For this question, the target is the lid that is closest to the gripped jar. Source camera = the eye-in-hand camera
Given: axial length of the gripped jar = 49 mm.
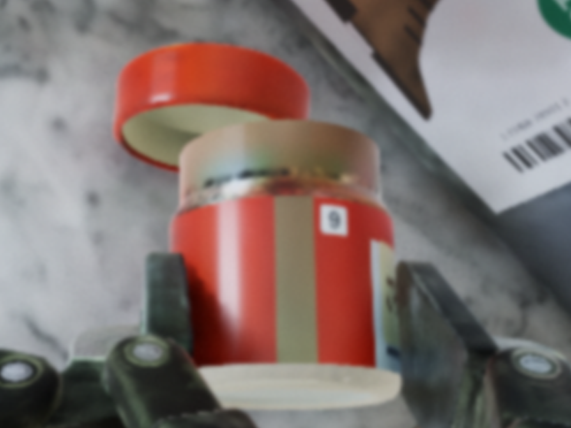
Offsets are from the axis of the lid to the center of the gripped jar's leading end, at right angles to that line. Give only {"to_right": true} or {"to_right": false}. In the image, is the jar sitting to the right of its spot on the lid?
{"to_right": true}
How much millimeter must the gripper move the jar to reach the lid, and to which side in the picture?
15.0 mm to the left
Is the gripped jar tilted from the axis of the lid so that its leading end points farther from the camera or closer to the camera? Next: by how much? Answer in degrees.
closer, 1 degree
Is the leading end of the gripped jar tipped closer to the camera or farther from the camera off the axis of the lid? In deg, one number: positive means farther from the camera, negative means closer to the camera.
-1
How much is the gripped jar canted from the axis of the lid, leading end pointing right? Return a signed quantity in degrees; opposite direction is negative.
-4
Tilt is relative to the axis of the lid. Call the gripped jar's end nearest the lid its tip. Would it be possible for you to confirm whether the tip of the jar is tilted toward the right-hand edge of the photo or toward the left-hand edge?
It is tilted toward the left-hand edge.
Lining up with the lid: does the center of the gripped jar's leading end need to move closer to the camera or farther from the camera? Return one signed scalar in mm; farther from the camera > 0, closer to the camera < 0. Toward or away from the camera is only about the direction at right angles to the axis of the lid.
+14.0
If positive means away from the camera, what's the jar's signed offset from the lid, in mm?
-14.0 mm
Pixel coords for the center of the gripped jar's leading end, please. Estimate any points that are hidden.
(277, 158)
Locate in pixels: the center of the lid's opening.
(208, 143)
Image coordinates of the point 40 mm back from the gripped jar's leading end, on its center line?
(281, 352)
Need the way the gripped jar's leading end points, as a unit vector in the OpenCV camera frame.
[0.02, -0.97, 0.25]
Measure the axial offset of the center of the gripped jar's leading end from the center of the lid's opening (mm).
8.3 mm
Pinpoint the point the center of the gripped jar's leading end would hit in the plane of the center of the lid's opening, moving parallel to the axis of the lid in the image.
(280, 121)
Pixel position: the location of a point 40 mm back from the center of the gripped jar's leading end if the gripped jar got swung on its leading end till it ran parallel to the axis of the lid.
(266, 351)
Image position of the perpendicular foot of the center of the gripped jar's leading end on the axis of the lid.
(205, 178)
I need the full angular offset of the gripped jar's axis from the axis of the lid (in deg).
4 degrees
